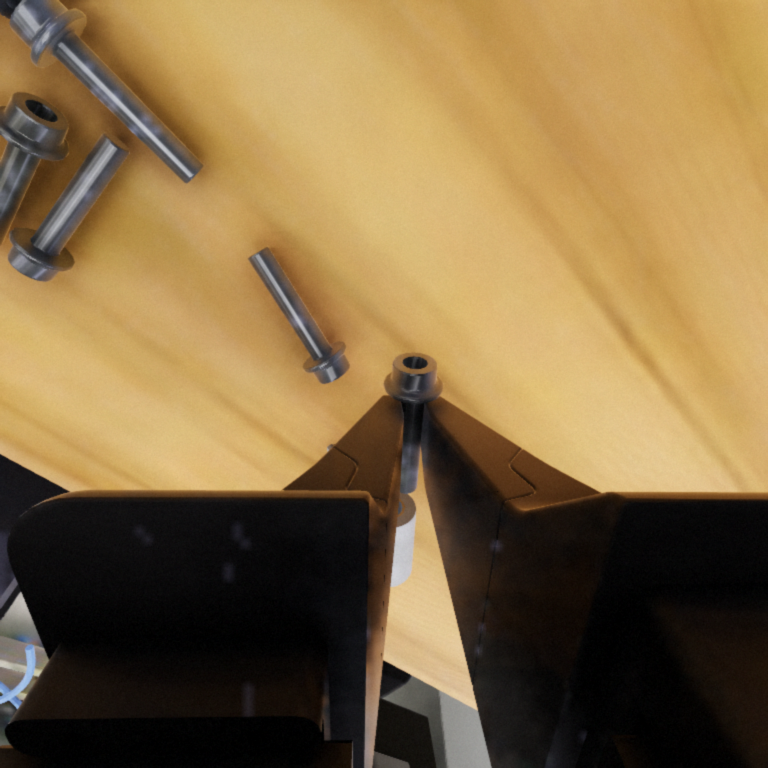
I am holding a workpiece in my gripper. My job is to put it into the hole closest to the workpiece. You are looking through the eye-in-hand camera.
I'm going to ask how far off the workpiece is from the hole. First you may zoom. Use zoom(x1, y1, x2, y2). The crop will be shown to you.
zoom(310, 370, 500, 560)
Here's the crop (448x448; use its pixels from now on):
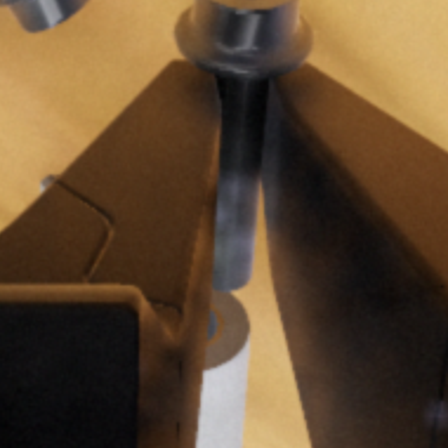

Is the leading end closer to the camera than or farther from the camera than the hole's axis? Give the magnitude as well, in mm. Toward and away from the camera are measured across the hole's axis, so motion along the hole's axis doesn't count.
closer, 2.1 mm

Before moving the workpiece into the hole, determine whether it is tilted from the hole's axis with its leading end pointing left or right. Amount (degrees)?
left, 0.8 degrees

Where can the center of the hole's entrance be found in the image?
[188, 323]

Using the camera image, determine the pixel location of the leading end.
[225, 274]

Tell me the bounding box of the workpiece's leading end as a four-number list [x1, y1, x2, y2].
[198, 255, 252, 294]

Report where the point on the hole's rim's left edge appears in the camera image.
[157, 321]

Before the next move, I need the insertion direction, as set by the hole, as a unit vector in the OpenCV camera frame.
[-0.02, 0.84, 0.54]

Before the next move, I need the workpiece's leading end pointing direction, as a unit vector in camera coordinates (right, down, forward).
[-0.03, 0.84, 0.54]

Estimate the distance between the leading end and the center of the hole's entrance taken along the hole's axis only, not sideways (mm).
10.1 mm
